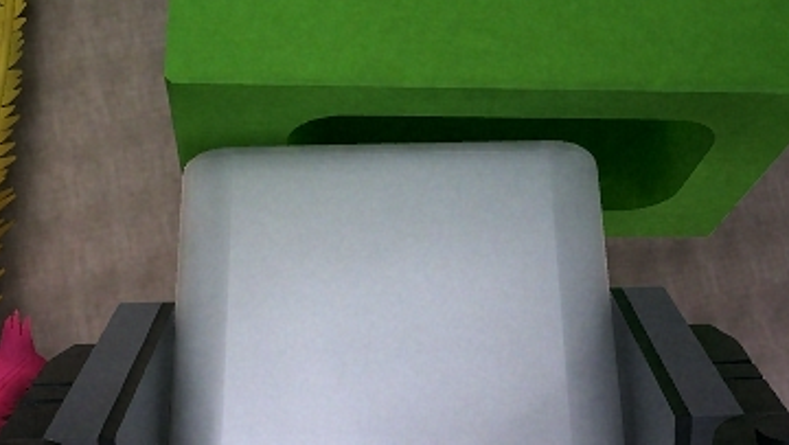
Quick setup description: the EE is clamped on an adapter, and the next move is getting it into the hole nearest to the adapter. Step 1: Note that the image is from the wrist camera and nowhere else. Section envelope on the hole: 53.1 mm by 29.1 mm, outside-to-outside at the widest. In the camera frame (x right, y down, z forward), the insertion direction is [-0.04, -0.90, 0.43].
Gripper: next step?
Turn the adapter 5° clockwise, as seen from its back end. Move the adapter 13.5 mm to the right and 2.6 mm nearer to the camera. Then guide it straight in.
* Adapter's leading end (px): (391, 181)
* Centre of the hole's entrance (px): (495, 167)
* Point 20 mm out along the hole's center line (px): (505, 318)

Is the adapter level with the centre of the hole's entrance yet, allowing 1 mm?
Yes
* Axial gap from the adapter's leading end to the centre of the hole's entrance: 0.1 mm
